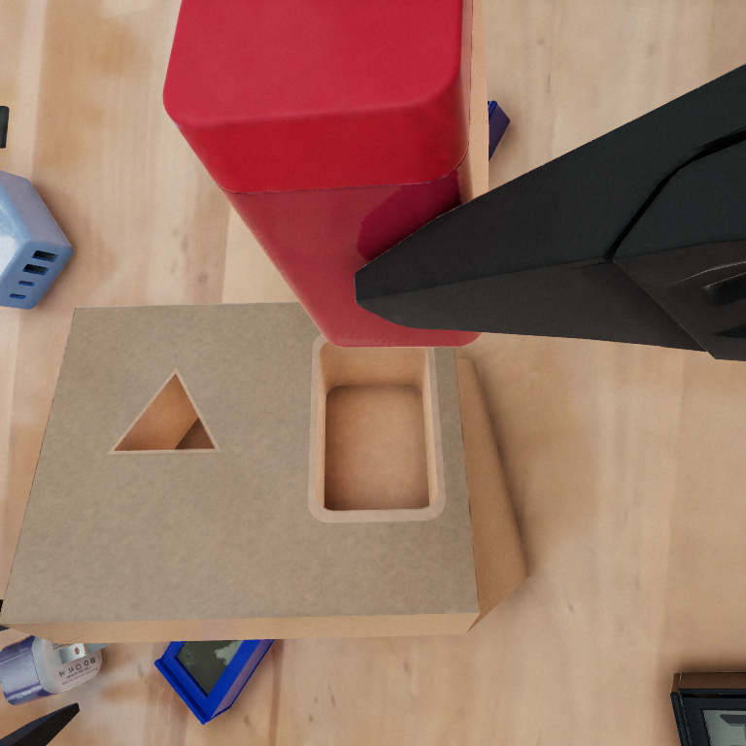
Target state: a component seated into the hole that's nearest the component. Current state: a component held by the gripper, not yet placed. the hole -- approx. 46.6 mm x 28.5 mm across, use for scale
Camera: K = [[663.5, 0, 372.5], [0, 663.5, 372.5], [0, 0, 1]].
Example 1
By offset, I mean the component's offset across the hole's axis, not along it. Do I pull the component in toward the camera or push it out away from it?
Pull it in toward the camera, 7.0 mm.
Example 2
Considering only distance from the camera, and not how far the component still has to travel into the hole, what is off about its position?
It is too far from the camera
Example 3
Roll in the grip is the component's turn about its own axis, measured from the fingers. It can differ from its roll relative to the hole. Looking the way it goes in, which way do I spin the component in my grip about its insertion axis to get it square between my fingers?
Counterclockwise
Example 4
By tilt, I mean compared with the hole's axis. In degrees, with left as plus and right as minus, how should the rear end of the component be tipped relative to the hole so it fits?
-10°
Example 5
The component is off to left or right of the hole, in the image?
Right
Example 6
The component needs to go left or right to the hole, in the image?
Left
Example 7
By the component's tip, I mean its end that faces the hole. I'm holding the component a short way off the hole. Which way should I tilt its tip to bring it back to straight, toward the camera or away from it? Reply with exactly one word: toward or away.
toward
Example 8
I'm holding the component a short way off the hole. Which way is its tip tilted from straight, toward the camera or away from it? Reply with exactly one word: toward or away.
away
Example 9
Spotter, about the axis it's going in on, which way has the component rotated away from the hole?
Clockwise
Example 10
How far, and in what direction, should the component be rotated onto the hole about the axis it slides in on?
6 degrees counterclockwise
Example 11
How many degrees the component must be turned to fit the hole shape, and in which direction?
6° counterclockwise
